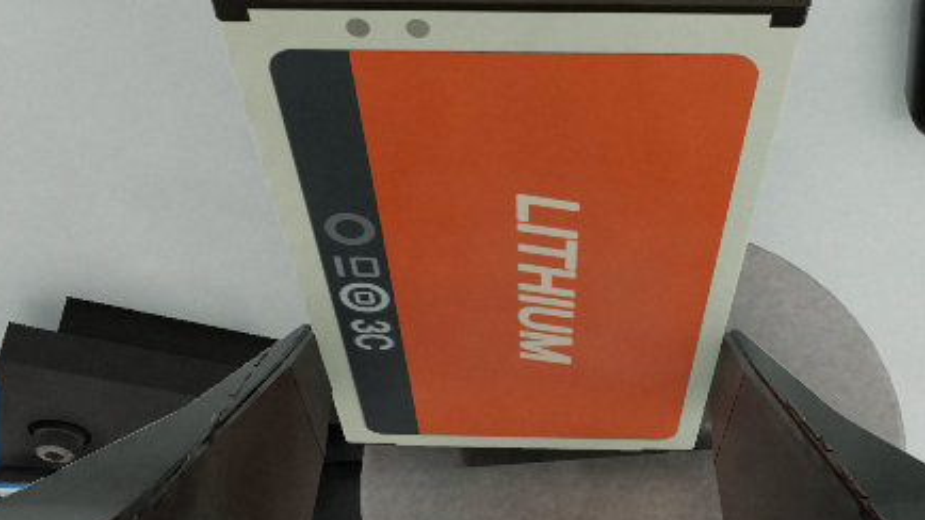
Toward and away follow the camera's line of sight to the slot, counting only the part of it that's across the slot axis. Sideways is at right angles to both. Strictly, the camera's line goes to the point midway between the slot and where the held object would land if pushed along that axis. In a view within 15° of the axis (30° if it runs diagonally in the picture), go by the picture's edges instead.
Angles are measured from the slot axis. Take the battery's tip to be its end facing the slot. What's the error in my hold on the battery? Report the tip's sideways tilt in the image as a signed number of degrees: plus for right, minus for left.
-13°
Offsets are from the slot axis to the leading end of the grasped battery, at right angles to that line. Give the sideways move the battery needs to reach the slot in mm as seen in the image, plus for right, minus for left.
+13.7 mm
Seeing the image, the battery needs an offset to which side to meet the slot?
The right
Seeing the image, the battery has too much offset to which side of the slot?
The left
